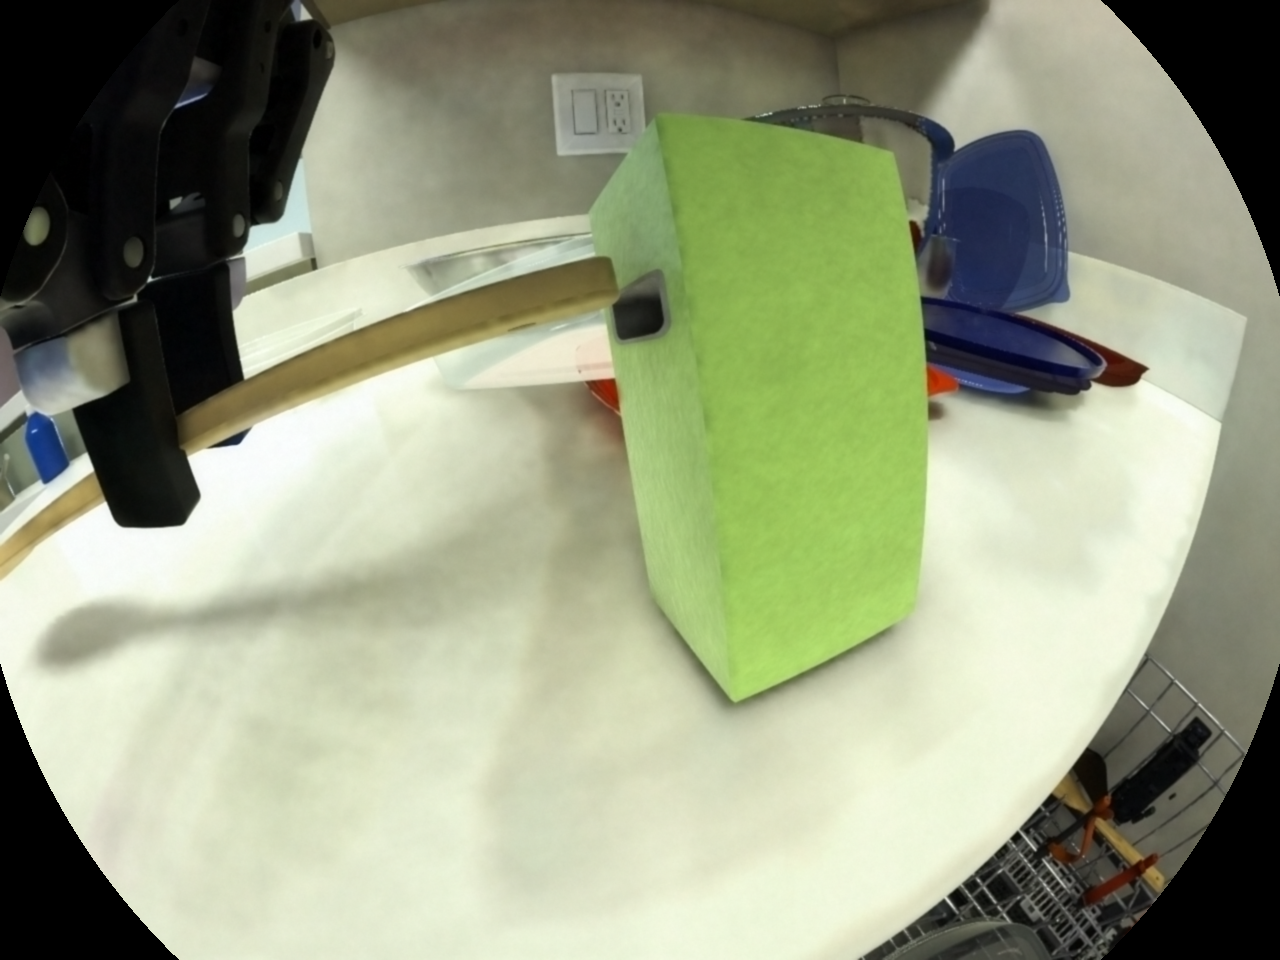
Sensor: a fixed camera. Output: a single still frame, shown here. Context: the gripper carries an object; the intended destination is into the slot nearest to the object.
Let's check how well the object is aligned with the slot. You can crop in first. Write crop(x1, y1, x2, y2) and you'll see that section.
crop(90, 0, 740, 650)
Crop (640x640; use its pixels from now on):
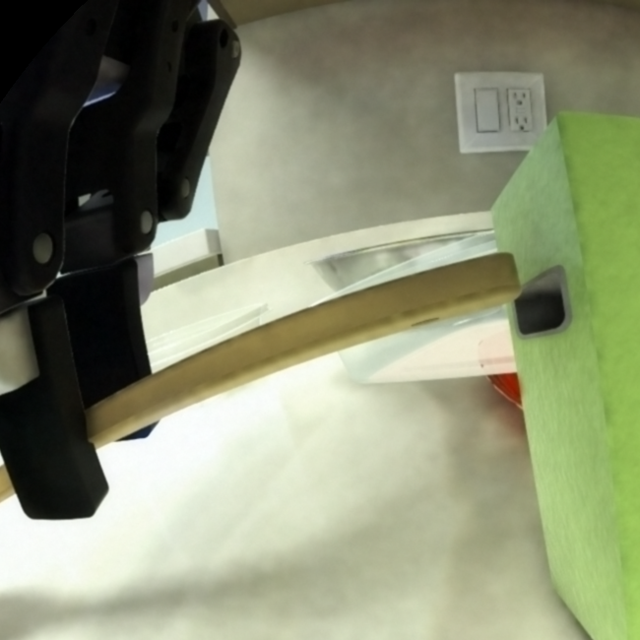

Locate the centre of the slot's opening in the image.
[535, 307]

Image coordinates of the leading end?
[513, 279]

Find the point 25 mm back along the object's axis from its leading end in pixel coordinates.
[357, 319]

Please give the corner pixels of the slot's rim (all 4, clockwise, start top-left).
[513, 295], [558, 269], [567, 326], [520, 336]

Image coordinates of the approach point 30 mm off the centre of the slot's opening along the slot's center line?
[356, 339]

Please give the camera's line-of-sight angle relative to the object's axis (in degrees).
80

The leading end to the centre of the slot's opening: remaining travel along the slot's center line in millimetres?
4 mm

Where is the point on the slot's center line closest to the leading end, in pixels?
[511, 311]

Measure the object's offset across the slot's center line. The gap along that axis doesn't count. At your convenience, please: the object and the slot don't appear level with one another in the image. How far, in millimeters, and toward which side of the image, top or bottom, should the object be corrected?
Toward the bottom, 5 mm

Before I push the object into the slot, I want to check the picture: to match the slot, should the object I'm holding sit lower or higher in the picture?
lower

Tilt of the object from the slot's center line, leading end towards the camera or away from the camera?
towards

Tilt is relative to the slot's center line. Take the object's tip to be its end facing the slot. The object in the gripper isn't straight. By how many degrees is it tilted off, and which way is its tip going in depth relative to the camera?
6°, tip toward the camera

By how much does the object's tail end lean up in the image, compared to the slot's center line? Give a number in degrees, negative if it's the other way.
-4

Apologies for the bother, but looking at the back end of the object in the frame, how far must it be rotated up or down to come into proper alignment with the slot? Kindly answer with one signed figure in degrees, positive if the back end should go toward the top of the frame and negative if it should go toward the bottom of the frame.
+4°

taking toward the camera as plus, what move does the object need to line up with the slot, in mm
-4 mm

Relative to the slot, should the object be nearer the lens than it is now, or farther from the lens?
Farther

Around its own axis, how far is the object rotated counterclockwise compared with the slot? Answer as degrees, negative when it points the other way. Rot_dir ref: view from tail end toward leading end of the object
0

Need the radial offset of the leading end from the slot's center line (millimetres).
6
